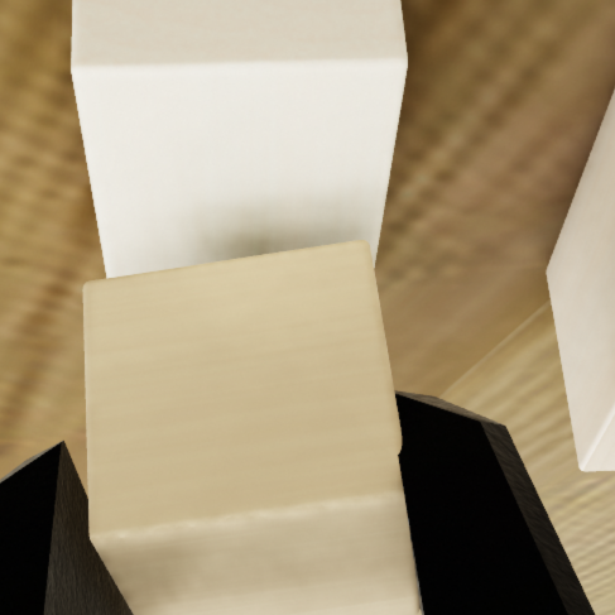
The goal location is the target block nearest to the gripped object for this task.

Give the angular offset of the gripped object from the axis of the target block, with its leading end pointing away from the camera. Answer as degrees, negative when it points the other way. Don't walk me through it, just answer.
5
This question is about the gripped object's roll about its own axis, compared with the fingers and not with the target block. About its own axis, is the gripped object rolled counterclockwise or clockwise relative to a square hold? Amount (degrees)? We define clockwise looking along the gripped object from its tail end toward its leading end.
Clockwise, 1°
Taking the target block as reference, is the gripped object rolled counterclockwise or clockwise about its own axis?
Counterclockwise
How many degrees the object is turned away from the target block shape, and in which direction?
8° counterclockwise
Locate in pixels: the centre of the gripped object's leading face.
(244, 337)
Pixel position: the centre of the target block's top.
(241, 253)
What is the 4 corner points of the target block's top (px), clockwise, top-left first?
(68, 70), (411, 62), (358, 377), (123, 386)
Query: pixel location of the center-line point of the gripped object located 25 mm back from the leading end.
(266, 553)
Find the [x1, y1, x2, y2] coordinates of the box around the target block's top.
[68, 62, 411, 386]
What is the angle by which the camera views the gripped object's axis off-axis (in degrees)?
56°
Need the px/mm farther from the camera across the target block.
5.0
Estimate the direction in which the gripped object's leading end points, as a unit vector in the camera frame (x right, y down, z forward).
[-0.10, -0.85, 0.51]
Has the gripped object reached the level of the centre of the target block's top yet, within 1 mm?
No
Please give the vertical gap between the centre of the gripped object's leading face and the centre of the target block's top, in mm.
10 mm
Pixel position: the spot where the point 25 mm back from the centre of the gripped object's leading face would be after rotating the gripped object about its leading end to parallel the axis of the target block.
(255, 562)
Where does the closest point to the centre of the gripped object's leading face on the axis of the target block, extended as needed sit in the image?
(245, 337)
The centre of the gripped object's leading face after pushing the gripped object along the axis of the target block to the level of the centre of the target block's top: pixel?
(240, 253)
